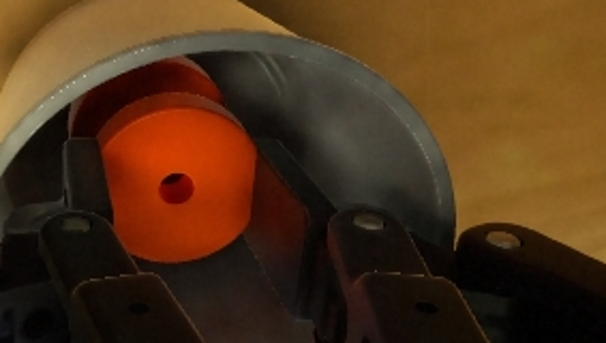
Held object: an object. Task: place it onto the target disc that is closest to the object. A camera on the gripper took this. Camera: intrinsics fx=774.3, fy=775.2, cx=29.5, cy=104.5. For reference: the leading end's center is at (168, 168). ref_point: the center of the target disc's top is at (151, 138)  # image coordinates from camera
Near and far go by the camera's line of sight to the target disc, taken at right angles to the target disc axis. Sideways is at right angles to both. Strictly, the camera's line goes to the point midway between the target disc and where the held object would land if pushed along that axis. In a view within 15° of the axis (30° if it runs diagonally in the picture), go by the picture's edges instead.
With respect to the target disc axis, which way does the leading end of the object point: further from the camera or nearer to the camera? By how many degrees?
3° further
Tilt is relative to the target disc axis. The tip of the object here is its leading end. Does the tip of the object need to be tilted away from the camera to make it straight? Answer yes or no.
no
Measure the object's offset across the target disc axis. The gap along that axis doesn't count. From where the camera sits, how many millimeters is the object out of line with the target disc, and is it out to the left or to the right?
0.9 mm, to the right
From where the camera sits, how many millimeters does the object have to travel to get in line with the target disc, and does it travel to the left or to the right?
0.9 mm, to the left
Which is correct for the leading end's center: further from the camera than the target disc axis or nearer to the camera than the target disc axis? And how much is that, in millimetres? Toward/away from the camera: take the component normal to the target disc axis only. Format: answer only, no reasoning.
5.7 mm further
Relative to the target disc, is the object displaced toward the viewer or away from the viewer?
Away from the viewer
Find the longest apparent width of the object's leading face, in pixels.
168
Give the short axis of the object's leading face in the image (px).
148
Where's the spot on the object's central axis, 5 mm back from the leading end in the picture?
(172, 178)
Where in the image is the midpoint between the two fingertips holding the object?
(168, 177)
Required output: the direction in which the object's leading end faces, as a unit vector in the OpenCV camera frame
[0.00, -0.35, 0.94]
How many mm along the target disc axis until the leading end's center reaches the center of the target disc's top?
5.5 mm
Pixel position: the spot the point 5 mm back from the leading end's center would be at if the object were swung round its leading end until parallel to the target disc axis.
(173, 179)
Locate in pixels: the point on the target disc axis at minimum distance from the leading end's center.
(156, 149)
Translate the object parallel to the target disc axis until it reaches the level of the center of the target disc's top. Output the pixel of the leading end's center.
(164, 157)
